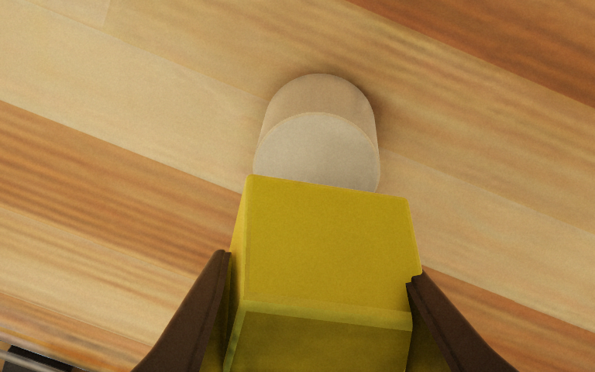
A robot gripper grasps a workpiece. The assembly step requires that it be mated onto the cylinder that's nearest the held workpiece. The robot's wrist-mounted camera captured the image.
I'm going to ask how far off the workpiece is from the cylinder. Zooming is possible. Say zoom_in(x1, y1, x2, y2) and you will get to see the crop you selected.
zoom_in(100, 2, 470, 372)
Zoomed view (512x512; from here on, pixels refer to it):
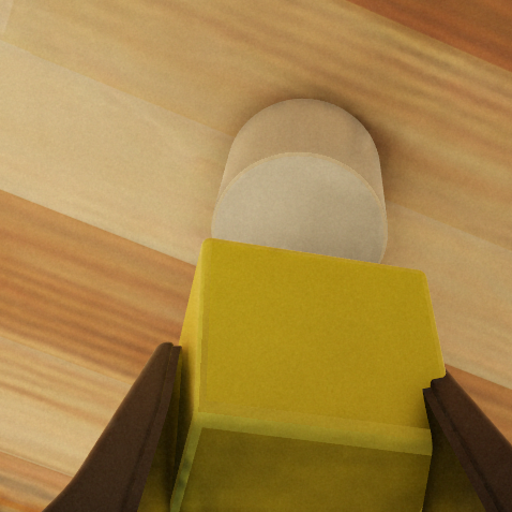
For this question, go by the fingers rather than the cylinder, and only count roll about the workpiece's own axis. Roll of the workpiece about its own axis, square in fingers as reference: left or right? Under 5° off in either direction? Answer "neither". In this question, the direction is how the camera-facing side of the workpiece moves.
right
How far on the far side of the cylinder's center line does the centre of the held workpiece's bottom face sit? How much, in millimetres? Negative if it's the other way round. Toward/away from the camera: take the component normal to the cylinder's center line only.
0.0
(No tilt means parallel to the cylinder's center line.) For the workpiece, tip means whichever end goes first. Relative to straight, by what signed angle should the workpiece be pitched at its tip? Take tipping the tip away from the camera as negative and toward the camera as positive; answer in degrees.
-15°
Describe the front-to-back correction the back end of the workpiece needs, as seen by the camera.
Leaning toward the camera
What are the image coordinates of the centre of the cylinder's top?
(298, 236)
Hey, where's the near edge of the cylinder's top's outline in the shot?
(305, 152)
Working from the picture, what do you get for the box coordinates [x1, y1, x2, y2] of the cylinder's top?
[210, 153, 387, 313]
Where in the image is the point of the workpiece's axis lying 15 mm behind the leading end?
(295, 414)
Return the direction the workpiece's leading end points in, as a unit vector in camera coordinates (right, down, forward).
[-0.02, -0.66, 0.75]
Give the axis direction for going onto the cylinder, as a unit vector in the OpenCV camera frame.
[0.05, -0.43, 0.90]
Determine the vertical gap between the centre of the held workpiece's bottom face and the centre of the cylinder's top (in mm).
29.9 mm
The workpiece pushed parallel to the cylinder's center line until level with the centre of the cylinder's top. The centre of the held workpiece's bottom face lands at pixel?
(297, 236)
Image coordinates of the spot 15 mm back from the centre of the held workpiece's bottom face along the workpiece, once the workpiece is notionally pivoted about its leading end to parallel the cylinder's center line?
(286, 390)
